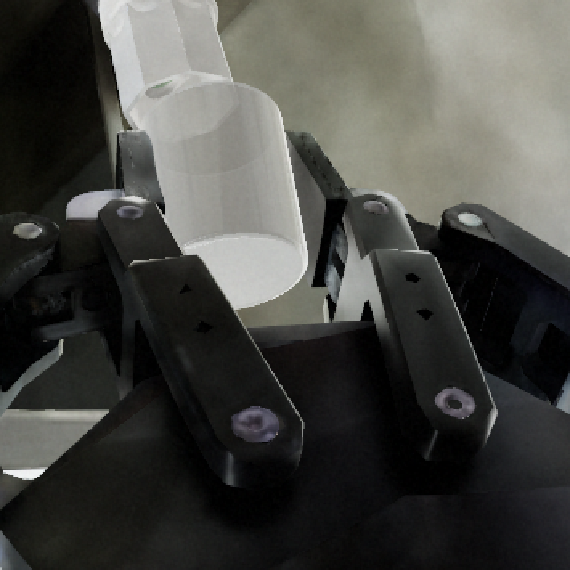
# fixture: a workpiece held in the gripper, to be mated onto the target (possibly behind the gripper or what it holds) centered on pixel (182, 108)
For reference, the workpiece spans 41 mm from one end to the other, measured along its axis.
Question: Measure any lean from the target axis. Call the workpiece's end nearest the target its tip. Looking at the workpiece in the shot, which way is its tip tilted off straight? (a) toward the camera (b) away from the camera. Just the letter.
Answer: b

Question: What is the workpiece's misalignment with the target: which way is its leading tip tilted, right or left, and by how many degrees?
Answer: Right, 4.7 degrees

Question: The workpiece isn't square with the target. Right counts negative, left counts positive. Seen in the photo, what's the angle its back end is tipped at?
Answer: 4.7°

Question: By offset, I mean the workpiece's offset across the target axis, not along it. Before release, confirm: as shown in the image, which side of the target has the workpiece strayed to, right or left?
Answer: Right

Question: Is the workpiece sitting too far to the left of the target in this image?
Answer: No

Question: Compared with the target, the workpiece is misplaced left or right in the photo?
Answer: Right

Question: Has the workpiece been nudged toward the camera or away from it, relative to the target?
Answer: Away from it
